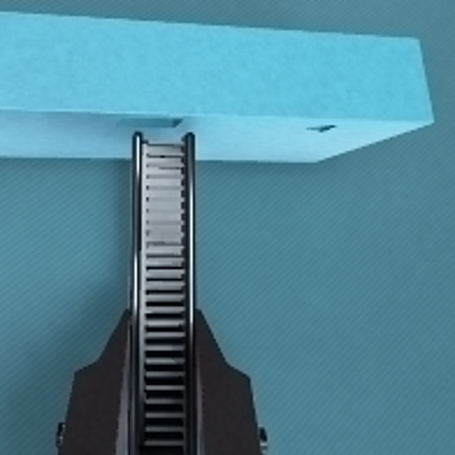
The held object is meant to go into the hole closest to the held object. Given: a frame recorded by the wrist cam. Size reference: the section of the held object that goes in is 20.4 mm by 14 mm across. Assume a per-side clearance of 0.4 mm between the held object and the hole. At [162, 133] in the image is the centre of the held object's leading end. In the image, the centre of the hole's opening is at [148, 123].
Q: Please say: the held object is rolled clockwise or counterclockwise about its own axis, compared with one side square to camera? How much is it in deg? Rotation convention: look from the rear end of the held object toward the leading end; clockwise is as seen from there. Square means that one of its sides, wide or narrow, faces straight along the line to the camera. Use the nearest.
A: 5° clockwise
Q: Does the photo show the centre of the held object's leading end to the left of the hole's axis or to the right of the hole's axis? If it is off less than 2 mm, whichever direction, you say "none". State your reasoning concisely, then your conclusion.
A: Leading end at [162, 133], hole at [148, 123]
Gap along the axis ≈ 3.5 mm
Pushed straight in, it lands at [162, 123]
Its miss has a component of 13.8 px right
Scale that way ≈ 2.94 px/mm
Offset = 13.8 / 2.94 = 4.7 mm
So: Right
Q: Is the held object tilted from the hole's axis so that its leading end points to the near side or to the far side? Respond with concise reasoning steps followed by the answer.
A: If it were straight, the held object would be seen about 79° from end-on
It's seen about 84° from end-on
Its rear end leans 84 - 79 = 5° to the far side, so its leading end points to the near side
So: Near side
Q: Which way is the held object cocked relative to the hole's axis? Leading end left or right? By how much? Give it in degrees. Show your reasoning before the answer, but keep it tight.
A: Leading end at [162, 133]
50 mm back along its center line: [161, 292]
If it were straight, that would be at [167, 293]
The difference has a component of 5.2 px left
At about 3.2 px/mm, that's 5.2 / 3.2 = 1.6 mm
Its rear end leans asin(1.6 / 50) = 2° that way, so its leading end points right
So: 2° right
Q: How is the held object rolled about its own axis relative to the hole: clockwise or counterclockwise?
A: Counterclockwise
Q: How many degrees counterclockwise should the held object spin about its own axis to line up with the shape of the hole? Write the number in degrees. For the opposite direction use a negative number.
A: -8
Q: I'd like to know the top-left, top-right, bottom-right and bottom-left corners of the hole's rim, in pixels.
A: [121, 117], [184, 119], [173, 128], [114, 126]
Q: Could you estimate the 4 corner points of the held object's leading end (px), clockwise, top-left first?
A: [133, 130], [195, 131], [189, 136], [131, 134]
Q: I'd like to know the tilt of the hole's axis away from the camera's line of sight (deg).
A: 77
